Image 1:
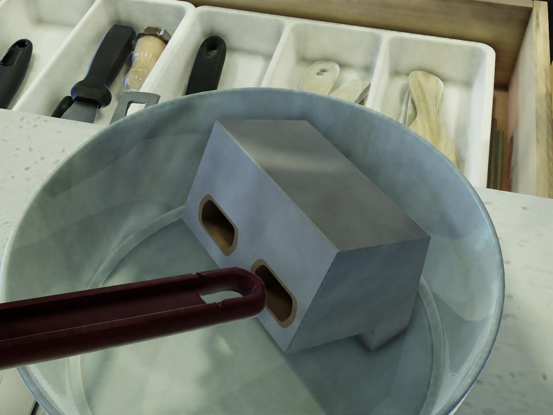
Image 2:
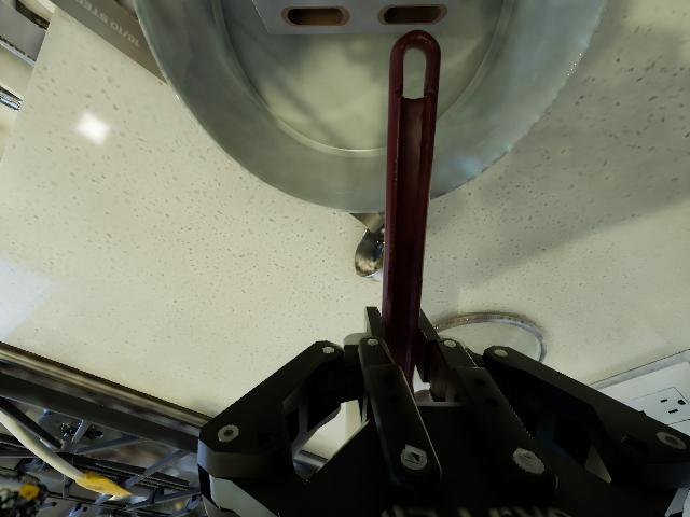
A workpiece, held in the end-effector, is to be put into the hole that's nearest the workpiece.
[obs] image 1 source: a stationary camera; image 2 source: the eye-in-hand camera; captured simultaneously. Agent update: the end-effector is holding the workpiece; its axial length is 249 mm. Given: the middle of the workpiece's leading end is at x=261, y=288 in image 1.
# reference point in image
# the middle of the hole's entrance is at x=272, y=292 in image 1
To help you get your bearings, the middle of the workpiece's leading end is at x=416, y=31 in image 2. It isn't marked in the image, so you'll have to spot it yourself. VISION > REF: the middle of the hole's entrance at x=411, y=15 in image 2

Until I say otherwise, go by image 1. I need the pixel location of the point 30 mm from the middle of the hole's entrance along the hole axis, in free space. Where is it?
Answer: x=201, y=306
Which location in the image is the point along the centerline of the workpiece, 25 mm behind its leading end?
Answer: x=199, y=299
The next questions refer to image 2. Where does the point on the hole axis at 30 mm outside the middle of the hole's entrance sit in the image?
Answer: x=409, y=96
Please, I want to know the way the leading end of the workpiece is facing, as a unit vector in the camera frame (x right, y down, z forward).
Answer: [0.01, -0.97, -0.23]
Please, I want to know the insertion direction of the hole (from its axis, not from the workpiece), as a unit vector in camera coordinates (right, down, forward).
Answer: [-0.01, -0.98, -0.21]
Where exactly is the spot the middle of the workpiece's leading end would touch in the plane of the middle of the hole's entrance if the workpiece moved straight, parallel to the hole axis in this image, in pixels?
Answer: x=417, y=8
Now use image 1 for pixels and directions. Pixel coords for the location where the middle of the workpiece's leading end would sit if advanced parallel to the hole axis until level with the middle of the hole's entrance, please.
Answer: x=278, y=285
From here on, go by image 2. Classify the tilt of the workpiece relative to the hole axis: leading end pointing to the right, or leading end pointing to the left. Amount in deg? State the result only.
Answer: 1 degree right
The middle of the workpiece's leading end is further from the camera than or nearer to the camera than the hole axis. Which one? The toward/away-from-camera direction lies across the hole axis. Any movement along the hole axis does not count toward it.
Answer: Nearer
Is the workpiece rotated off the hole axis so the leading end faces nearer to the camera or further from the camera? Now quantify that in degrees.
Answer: 1 degree nearer
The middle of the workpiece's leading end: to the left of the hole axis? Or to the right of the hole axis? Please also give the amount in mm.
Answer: 2.1 mm right
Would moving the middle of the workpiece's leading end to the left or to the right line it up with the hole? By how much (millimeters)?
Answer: 2.1 mm left
